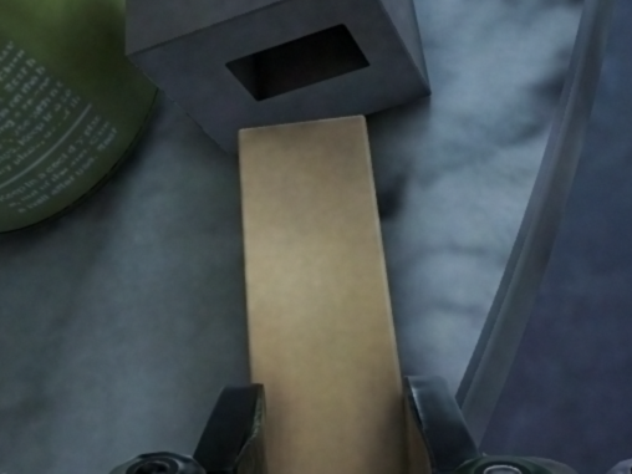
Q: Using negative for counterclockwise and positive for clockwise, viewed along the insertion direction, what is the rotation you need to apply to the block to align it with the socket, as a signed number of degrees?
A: -18°

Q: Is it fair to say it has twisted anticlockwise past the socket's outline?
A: No

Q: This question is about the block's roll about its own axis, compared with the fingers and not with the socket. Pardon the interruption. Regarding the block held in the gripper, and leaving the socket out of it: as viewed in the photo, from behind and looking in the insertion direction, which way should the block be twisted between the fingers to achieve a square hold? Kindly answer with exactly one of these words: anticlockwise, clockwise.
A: clockwise

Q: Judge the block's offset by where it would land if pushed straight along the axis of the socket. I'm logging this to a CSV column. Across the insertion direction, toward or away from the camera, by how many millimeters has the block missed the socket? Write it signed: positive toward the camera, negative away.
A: -1.7
